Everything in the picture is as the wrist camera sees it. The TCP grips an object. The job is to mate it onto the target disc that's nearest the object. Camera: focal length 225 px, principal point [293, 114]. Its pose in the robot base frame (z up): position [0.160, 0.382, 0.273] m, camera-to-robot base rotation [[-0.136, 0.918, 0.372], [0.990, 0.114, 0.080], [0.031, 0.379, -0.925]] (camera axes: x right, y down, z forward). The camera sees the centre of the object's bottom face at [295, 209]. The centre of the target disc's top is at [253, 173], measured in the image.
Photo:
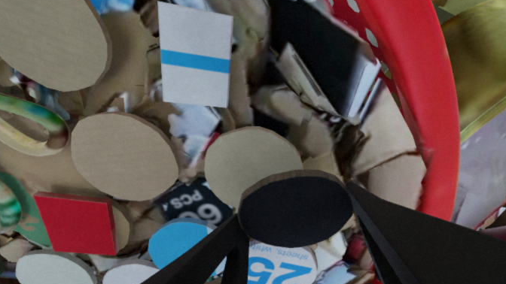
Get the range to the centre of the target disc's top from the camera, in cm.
14.3 cm
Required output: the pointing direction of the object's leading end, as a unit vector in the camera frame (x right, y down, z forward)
[-0.08, -0.51, 0.85]
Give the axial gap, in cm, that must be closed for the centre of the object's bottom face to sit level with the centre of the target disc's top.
3.0 cm
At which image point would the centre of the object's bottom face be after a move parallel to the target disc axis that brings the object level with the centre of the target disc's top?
[293, 171]
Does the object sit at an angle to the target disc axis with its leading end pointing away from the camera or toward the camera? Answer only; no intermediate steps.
Toward
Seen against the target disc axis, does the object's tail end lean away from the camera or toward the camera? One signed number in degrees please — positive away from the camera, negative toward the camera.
8
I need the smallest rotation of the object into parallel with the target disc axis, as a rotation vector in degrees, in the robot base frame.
[4, -8, 0]
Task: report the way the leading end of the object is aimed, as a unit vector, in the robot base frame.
[-0.14, -0.07, -0.99]
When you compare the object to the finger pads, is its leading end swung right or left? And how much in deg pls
Can't tell exactly from this view: probably between 14 degrees left and 19 degrees right. A closer look or another angle would help.
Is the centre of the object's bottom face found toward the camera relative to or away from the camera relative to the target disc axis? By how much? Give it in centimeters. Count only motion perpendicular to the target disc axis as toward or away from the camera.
Toward, 0.4 cm
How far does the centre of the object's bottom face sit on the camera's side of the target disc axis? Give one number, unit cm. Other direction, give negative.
0.4
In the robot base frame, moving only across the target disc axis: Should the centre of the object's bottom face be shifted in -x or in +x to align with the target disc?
+x
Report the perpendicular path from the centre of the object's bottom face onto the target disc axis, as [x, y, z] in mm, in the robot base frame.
[4.4, -24.1, 0.0]
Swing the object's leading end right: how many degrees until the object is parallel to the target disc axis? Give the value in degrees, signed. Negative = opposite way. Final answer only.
4
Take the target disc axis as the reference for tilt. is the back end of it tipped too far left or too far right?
right
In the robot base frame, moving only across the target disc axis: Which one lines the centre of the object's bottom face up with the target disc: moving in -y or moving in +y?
-y
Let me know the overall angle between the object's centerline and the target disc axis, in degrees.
9 degrees
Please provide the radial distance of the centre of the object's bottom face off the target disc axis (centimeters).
2.4 cm
